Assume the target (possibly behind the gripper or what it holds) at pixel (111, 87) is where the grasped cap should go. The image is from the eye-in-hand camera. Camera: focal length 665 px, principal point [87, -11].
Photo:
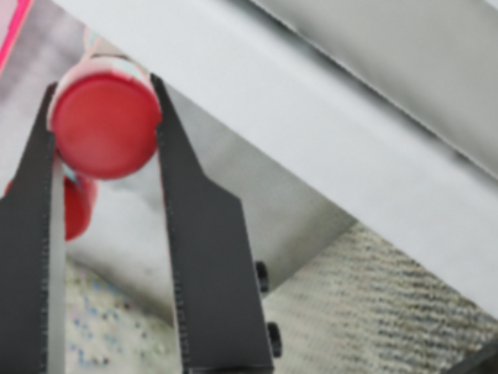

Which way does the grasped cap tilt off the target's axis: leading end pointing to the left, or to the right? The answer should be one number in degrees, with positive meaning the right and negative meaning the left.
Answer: -4

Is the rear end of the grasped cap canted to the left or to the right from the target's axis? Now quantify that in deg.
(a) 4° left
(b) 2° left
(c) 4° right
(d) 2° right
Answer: c

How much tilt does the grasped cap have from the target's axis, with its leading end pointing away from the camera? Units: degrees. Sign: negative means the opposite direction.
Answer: 17

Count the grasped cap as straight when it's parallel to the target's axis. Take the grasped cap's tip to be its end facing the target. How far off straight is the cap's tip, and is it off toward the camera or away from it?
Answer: 17°, away from the camera

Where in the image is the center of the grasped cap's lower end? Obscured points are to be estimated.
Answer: [106, 107]

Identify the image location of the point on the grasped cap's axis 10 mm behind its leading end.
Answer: [104, 122]

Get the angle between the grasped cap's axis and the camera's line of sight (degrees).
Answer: 17

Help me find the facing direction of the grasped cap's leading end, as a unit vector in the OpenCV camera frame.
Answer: [0.05, -0.12, 0.99]

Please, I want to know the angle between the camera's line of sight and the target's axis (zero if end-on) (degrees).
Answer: 32

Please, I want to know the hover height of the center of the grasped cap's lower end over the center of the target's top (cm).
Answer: 0.81

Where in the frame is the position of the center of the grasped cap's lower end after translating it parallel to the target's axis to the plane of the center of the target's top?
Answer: [113, 89]
